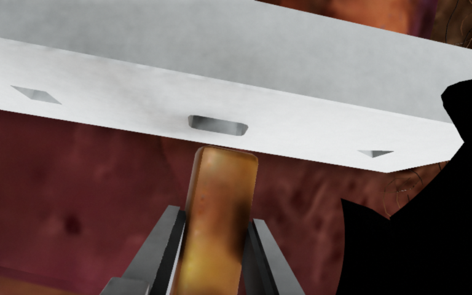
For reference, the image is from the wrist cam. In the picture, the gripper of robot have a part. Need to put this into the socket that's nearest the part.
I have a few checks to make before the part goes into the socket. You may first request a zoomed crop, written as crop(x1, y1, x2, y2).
crop(130, 5, 420, 295)
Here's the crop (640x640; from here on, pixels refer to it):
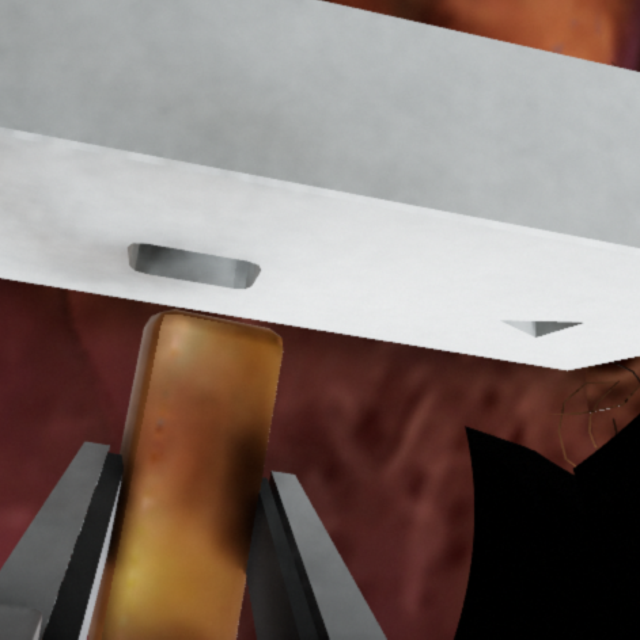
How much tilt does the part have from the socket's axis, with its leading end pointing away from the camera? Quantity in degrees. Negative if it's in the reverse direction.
-7.8
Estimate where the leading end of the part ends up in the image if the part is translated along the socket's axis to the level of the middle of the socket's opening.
(224, 261)
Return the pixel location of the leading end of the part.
(215, 320)
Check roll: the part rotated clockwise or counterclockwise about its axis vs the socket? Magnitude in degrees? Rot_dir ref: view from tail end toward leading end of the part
10.7 degrees clockwise
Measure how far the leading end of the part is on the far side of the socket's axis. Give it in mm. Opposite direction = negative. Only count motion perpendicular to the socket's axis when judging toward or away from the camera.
-6.2
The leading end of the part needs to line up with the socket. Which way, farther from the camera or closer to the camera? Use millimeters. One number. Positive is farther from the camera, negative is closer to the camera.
+6.2
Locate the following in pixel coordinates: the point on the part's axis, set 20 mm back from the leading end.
(194, 441)
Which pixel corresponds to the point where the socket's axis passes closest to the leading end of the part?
(184, 324)
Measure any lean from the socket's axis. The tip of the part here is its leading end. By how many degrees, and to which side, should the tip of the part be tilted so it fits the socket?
1.5° to the left
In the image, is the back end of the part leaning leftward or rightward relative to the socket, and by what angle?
Leftward, 1.5°
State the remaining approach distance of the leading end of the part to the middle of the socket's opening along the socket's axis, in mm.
10.6 mm
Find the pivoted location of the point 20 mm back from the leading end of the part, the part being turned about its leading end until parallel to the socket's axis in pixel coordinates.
(198, 442)
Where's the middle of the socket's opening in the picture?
(193, 267)
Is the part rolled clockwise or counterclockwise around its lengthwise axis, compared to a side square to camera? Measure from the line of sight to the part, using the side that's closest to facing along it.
Clockwise
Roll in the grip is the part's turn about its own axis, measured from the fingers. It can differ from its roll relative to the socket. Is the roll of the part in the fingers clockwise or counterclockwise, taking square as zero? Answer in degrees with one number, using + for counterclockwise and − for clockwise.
-10.3
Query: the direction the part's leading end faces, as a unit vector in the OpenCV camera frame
[0.17, -0.98, 0.12]
